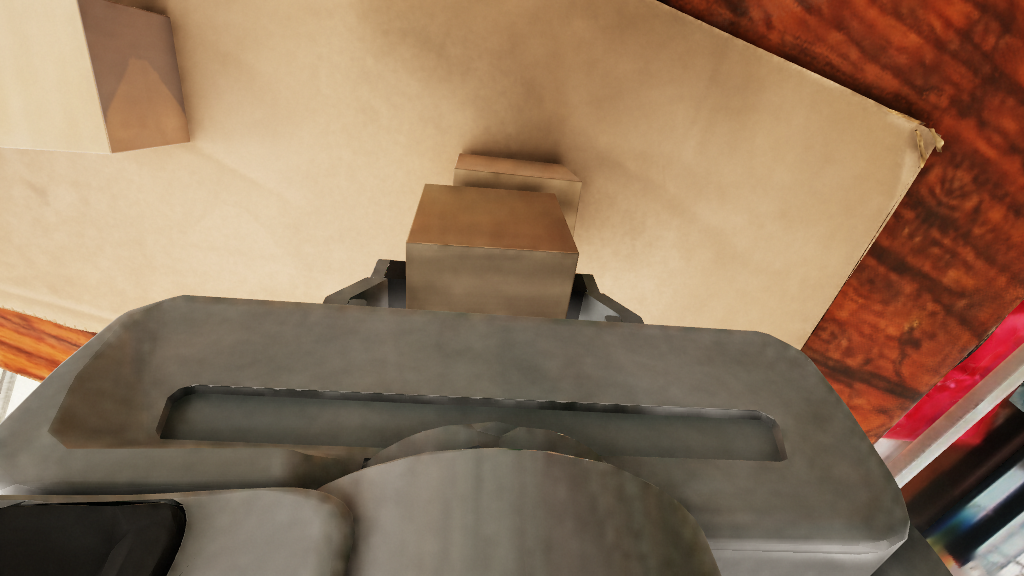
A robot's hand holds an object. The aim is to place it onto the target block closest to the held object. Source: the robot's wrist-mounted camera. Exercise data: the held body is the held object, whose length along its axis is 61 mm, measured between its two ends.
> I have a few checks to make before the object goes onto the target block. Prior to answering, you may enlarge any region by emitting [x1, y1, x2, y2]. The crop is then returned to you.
[280, 70, 650, 440]
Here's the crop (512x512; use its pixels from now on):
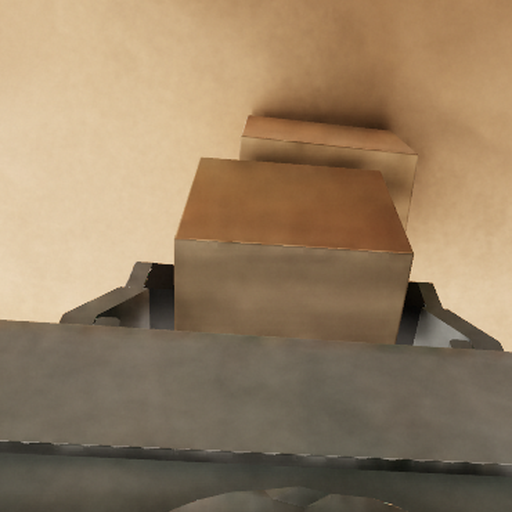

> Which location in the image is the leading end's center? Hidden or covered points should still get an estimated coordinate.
[284, 246]

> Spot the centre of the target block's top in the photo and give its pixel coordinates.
[321, 229]

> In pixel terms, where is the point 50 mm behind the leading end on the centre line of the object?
[286, 325]

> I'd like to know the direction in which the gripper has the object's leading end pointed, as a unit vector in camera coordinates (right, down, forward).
[-0.06, -0.51, 0.86]

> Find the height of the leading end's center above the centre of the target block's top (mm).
5.5 mm

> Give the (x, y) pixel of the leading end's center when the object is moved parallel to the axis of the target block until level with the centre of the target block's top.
[284, 241]

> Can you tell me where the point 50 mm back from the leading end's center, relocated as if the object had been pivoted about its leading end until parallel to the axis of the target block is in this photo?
[286, 298]

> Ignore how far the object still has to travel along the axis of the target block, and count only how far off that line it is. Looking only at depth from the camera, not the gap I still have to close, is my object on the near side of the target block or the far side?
It's on the far side.

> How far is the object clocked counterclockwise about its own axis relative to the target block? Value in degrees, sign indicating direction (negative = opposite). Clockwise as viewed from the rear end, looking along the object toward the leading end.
1

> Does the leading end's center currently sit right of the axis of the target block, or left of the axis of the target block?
Left

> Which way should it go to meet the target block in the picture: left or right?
Right

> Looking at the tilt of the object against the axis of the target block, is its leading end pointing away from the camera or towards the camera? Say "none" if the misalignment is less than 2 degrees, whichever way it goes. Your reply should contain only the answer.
Towards

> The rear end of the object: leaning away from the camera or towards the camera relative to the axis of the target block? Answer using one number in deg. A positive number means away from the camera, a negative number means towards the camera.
9

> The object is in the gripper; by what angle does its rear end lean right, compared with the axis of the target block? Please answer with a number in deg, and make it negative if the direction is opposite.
-1

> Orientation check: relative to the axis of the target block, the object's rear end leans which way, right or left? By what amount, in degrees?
Left, 1 degree

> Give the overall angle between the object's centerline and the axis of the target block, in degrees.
9 degrees
